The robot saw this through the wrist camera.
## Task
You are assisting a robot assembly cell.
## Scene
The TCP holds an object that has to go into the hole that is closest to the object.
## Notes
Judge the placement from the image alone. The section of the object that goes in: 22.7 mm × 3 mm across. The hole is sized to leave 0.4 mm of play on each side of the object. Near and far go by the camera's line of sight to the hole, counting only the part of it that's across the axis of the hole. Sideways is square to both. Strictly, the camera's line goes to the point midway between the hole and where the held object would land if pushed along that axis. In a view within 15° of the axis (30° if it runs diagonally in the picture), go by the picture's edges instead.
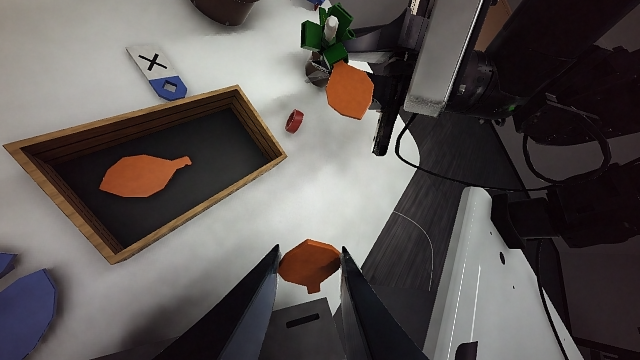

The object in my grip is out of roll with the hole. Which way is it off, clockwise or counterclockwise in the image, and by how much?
Clockwise, by 7.3°.

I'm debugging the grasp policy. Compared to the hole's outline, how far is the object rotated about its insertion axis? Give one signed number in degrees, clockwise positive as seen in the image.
7.3°

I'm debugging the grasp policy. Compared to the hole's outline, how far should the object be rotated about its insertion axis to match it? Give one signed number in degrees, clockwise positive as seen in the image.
-7.3°

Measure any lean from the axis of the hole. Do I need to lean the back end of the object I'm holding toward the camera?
No.

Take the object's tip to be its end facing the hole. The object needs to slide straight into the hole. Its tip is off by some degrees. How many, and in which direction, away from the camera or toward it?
11.6 degrees, away from the camera.

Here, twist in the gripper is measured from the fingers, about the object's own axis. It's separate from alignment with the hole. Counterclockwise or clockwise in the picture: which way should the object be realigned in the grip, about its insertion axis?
clockwise

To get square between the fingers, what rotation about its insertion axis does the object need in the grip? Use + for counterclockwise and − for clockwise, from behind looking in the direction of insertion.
-12.3°

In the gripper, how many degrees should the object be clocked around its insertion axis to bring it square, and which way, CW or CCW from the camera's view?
12.3° CW

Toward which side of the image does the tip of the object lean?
Right

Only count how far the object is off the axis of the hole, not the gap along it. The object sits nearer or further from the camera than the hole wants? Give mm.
Further, 6.2 mm.
